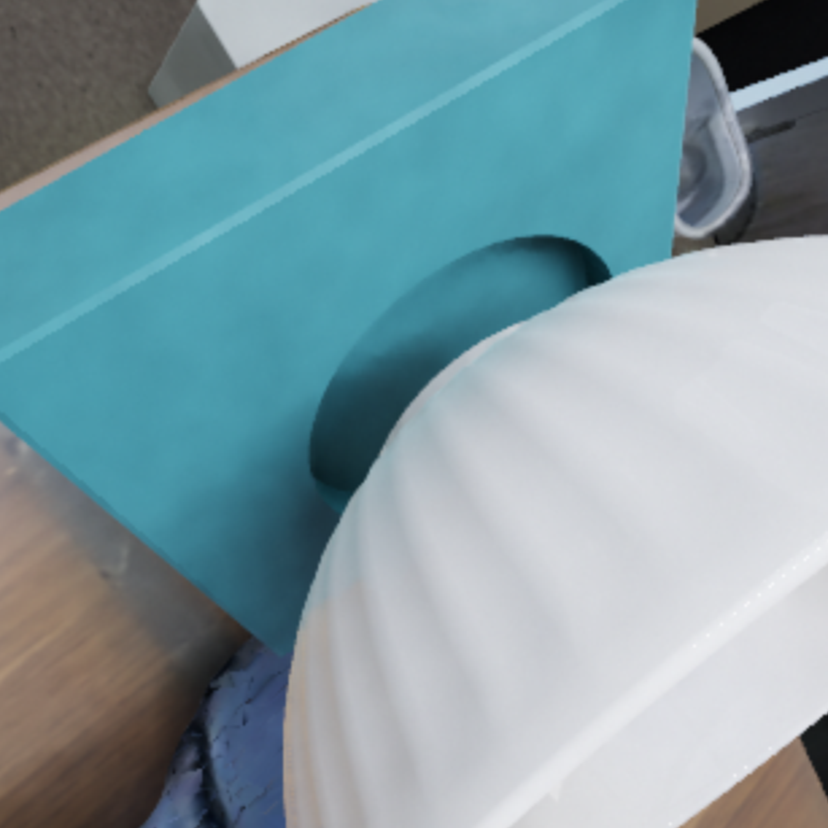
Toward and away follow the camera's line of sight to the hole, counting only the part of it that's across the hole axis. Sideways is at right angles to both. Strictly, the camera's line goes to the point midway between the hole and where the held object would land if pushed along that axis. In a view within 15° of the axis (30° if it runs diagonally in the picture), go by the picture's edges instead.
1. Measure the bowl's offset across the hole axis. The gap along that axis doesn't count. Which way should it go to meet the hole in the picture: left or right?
Right

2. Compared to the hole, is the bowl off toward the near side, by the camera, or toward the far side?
Toward the near side, 13.7 mm.

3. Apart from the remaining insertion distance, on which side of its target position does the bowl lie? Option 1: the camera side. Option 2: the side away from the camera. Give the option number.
1
